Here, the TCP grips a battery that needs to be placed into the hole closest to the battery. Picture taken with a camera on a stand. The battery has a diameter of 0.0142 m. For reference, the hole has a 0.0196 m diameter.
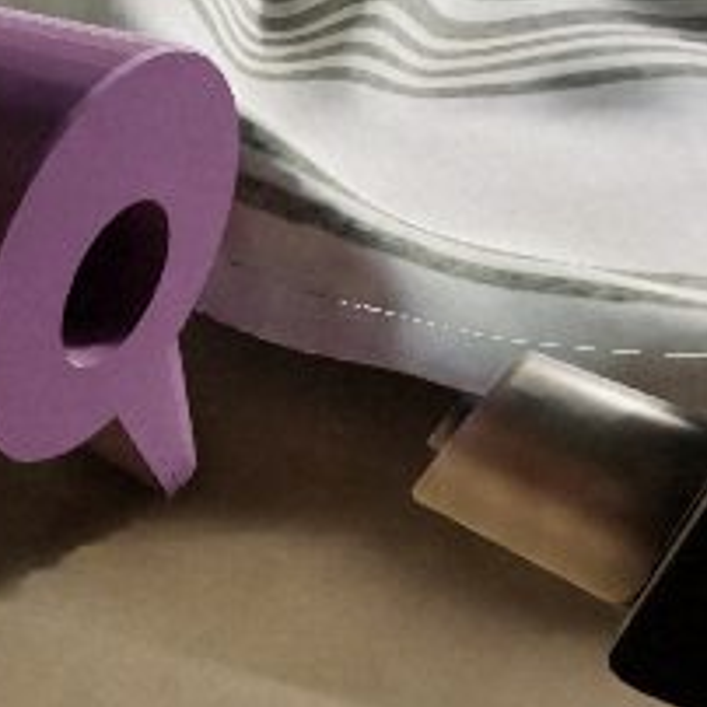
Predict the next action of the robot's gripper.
It's lined up and straight, so guide it straight in.
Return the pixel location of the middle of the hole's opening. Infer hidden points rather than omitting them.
(117, 288)
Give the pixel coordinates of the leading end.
(446, 417)
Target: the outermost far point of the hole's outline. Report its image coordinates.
(150, 302)
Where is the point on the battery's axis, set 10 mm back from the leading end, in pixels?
(582, 479)
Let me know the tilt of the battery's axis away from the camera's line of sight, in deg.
88 deg
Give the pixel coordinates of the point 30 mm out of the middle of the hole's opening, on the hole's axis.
(380, 406)
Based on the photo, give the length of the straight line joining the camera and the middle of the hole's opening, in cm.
8.1 cm
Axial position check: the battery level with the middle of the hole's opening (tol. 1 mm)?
No
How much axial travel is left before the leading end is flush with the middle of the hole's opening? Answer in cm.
3.5 cm
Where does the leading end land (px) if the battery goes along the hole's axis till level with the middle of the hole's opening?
(116, 274)
